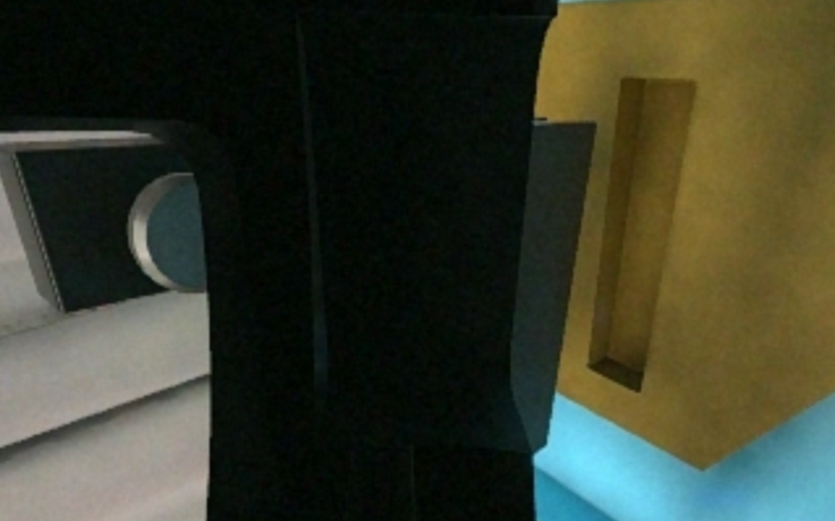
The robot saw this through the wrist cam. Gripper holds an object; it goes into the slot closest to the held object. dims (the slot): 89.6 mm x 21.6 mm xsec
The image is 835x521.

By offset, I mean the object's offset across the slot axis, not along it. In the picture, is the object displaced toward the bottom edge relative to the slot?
Yes
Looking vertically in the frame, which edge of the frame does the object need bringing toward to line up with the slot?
The top edge
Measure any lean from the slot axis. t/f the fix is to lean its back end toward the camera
false
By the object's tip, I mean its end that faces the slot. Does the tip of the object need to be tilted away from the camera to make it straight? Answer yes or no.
no
